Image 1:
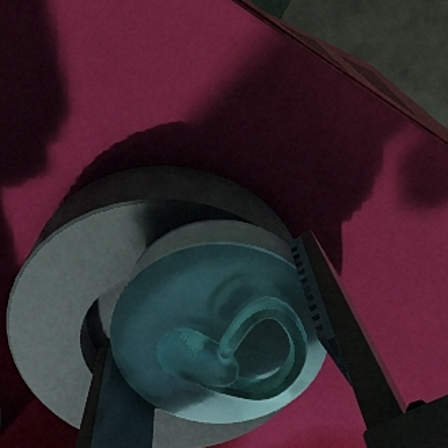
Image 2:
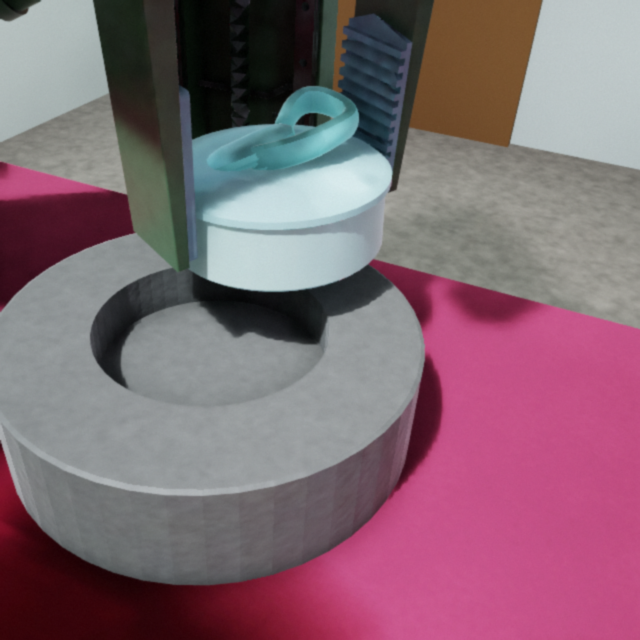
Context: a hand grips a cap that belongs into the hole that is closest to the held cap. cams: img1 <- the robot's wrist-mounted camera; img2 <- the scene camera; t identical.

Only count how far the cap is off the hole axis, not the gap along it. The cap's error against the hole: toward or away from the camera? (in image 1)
Toward
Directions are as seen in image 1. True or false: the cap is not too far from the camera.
True
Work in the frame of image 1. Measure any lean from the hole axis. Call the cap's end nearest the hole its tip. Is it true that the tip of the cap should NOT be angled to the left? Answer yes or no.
no
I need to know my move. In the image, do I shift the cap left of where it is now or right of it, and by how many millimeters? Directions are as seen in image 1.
Left of it, 19.2 mm
